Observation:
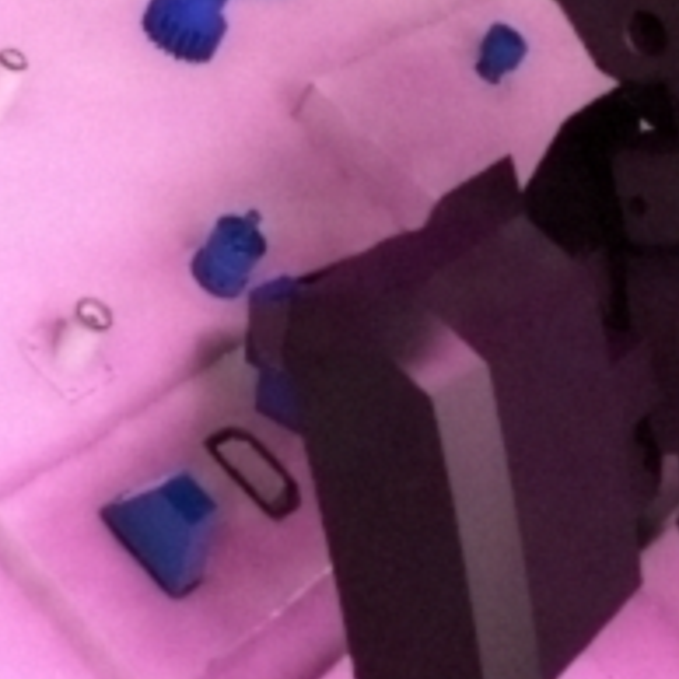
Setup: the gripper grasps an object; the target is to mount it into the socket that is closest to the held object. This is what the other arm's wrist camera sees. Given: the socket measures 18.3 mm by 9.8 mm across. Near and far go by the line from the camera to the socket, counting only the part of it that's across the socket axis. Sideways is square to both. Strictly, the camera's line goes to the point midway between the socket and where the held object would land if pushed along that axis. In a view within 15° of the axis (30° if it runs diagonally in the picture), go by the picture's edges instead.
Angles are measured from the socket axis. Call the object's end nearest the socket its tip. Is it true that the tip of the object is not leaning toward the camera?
No

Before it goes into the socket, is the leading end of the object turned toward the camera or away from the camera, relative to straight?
toward

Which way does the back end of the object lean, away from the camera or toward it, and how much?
Away from the camera, 5.5 degrees.

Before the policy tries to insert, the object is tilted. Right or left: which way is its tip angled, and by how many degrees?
Right, 26.5 degrees

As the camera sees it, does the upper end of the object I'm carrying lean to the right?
No
